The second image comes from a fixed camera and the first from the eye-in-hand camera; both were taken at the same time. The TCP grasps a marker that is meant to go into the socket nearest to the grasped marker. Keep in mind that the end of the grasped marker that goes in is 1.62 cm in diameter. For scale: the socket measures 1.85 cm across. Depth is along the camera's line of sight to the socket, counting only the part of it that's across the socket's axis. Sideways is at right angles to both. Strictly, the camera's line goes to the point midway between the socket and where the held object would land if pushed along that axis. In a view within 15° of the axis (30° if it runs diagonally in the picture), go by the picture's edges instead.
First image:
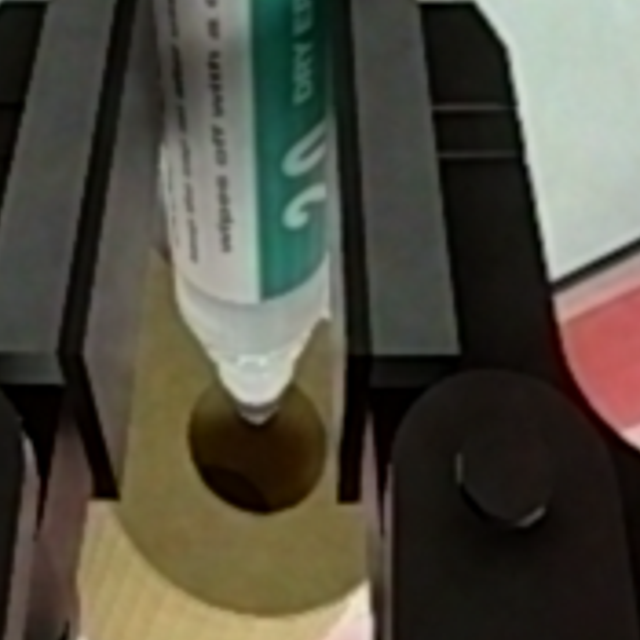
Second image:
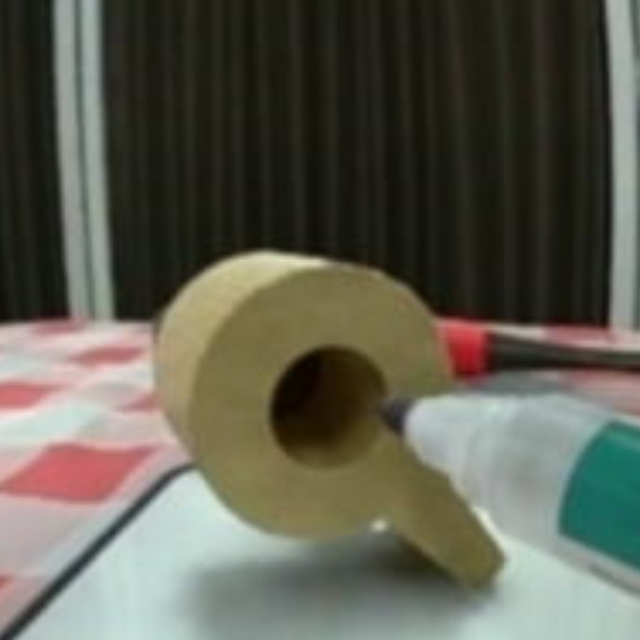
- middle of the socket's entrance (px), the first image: [258, 438]
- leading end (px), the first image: [258, 416]
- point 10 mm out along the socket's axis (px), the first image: [276, 401]
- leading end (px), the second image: [379, 407]
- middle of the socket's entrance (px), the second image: [330, 408]
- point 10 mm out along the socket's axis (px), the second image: [358, 426]
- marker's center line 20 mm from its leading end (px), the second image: [491, 450]
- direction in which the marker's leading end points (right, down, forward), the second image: [-0.53, -0.26, 0.81]
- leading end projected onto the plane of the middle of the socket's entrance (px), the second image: [346, 388]
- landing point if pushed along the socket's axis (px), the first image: [238, 457]

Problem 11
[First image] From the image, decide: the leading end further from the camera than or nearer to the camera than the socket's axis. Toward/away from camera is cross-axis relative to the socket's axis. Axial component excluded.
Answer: nearer

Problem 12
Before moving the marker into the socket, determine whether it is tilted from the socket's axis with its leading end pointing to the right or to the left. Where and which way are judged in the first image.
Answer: right

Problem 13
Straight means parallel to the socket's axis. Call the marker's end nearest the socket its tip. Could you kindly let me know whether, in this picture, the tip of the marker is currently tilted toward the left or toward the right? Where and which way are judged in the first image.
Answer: The tip is tilted toward the right.

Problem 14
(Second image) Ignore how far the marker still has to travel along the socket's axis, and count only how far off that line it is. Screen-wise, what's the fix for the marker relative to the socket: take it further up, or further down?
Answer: Take it further down on the screen.

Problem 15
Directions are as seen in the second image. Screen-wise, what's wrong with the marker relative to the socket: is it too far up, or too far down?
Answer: It's too far up on the screen.
